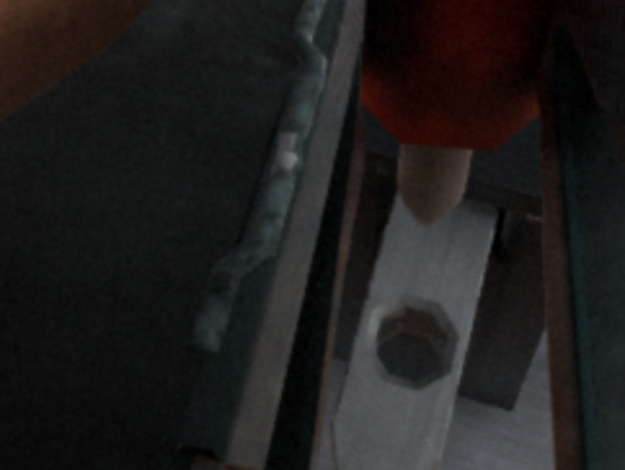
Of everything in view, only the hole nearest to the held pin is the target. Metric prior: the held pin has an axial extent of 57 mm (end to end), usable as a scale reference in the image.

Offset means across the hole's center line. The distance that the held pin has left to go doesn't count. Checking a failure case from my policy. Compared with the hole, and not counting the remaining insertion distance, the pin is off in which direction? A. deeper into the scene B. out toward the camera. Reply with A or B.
A
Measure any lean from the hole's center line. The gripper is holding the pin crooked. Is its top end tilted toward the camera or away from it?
away
